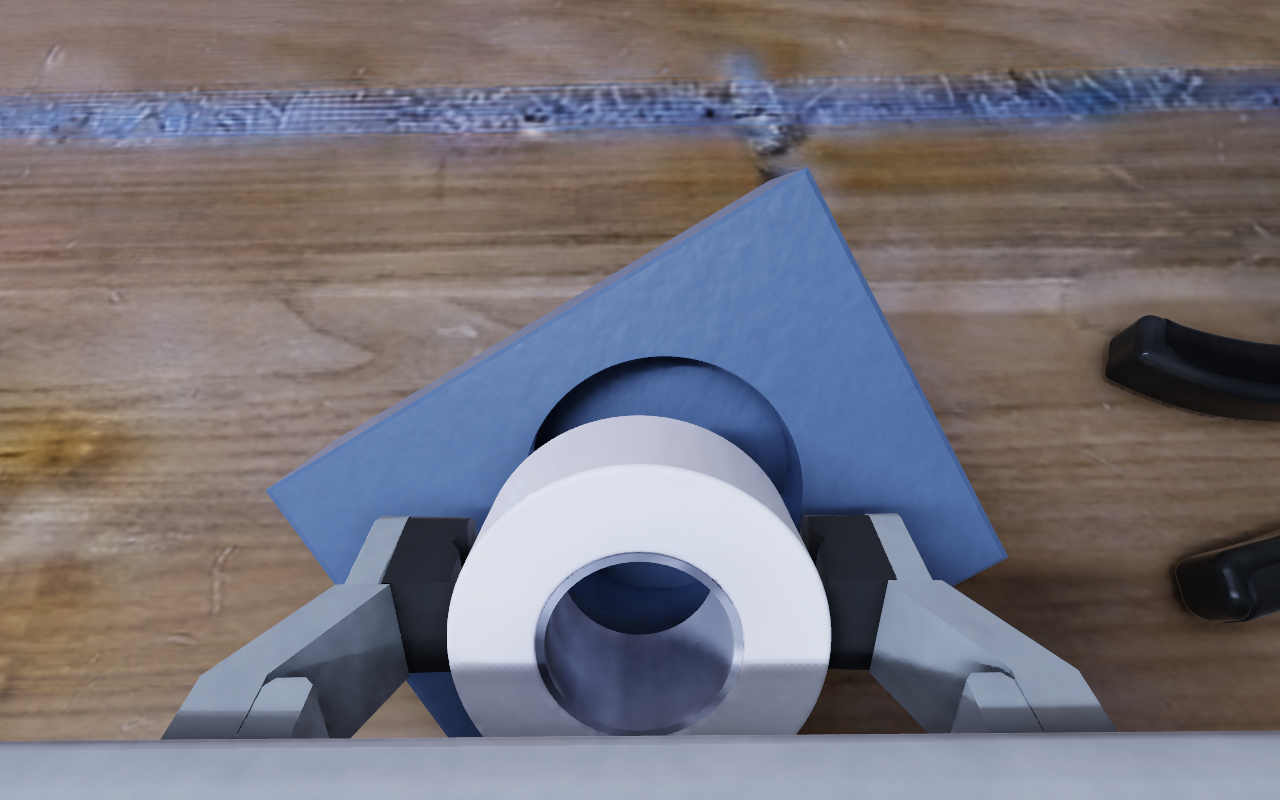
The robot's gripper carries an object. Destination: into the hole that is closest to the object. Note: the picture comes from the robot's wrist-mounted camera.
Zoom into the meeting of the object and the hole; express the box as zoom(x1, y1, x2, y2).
zoom(350, 230, 920, 800)
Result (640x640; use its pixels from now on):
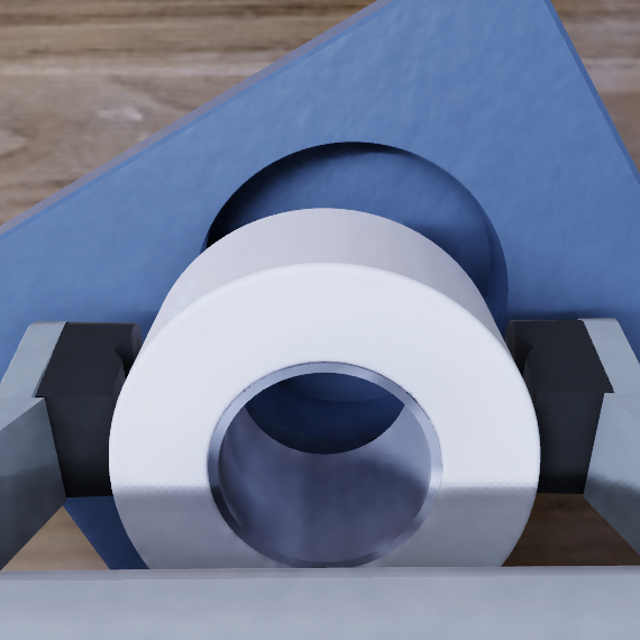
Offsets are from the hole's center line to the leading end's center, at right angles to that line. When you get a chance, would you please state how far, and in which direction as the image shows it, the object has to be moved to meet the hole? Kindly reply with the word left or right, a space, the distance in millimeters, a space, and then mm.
right 5.3 mm
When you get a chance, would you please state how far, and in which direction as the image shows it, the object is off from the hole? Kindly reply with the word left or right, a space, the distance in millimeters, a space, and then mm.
left 5.3 mm
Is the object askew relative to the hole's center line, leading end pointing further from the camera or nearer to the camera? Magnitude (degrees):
2° nearer
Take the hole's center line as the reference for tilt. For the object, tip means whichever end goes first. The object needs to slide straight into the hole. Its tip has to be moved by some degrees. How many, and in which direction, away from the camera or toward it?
2 degrees, away from the camera.
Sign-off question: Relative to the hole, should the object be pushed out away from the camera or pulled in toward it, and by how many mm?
In toward the camera, 5.2 mm
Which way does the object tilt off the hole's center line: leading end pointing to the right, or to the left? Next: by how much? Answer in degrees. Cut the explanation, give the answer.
1° right
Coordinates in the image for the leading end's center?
x=324, y=376
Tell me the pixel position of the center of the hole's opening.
x=351, y=296
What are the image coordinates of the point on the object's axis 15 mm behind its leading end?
x=324, y=428
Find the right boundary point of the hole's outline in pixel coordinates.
x=508, y=284
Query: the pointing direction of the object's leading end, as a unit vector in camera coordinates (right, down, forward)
[0.00, -0.25, 0.97]
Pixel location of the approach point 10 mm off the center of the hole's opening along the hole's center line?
x=354, y=318
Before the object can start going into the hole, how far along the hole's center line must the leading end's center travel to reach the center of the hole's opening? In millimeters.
19.5 mm
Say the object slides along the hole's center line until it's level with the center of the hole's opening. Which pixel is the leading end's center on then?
x=322, y=327
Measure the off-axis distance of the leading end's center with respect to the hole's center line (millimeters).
7.5
